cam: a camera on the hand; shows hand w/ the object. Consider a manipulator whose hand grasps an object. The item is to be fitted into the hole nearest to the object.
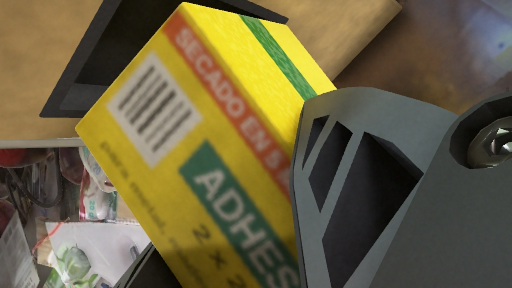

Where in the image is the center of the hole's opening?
[181, 61]
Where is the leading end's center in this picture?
[192, 67]
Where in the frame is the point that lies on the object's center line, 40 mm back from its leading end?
[283, 185]
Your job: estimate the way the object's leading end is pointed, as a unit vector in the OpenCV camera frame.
[-0.60, -0.79, 0.13]
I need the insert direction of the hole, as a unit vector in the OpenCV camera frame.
[-0.56, -0.76, 0.33]
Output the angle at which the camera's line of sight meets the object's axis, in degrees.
69 degrees
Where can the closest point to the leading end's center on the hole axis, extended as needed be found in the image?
[193, 78]
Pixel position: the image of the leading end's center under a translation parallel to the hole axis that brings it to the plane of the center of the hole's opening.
[180, 50]
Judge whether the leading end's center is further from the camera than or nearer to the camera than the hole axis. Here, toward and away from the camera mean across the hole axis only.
nearer
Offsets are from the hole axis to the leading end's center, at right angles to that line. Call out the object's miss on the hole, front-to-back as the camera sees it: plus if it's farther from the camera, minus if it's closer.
-4.5 mm
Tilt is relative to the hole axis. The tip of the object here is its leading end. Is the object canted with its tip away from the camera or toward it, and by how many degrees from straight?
Tip toward the camera, 12°
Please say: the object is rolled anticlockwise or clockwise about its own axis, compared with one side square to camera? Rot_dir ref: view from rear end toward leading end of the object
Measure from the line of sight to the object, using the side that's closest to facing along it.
anticlockwise
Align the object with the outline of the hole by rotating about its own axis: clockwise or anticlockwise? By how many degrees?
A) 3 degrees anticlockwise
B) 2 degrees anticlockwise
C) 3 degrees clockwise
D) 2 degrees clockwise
B
